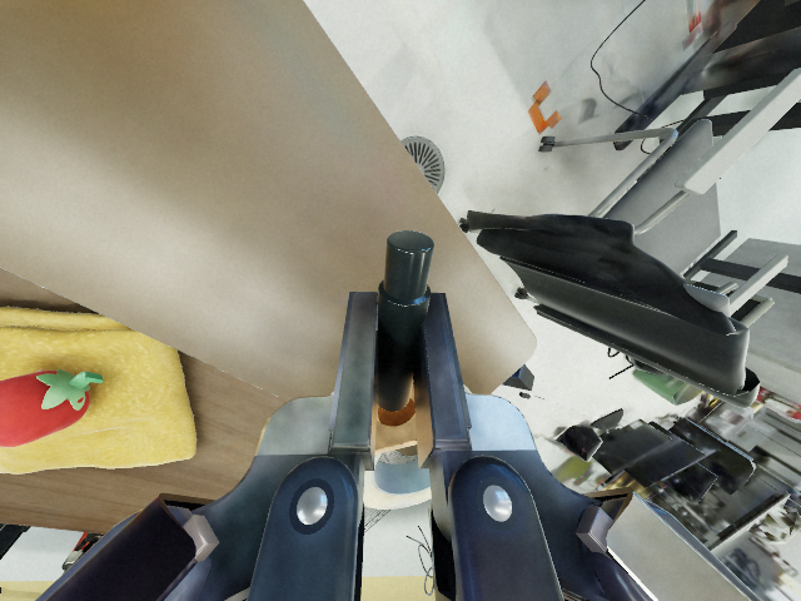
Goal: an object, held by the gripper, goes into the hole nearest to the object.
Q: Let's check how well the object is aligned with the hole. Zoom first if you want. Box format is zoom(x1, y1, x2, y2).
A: zoom(320, 280, 490, 450)
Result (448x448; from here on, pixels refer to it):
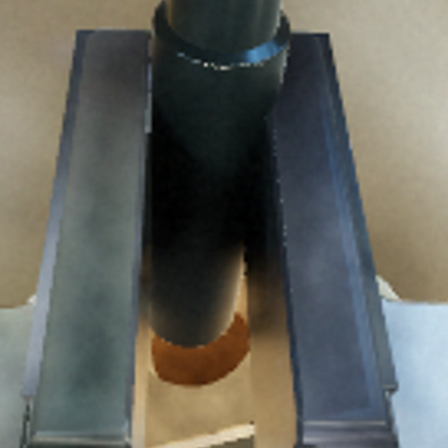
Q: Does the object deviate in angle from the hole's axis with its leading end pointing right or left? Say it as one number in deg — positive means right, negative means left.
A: -6
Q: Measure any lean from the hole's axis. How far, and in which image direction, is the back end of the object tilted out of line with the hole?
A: 6° to the right
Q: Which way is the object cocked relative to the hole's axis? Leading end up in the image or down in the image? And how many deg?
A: 20° down
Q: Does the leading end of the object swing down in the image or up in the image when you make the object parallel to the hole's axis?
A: Up
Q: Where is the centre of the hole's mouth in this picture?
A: (192, 313)
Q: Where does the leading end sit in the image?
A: (188, 303)
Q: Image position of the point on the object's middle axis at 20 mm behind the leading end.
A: (200, 203)
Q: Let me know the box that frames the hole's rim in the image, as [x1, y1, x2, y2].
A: [126, 246, 257, 386]
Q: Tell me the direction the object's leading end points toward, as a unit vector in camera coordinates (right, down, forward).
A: [-0.09, 0.78, 0.63]
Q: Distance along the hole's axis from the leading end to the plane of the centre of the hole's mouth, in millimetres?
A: Can't tell exactly from nearly end-on: about 0 to 10 mm. A look from the side would settle it.
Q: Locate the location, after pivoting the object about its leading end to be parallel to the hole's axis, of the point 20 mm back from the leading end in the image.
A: (177, 263)
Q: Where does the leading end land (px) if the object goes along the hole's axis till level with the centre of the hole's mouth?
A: (191, 312)
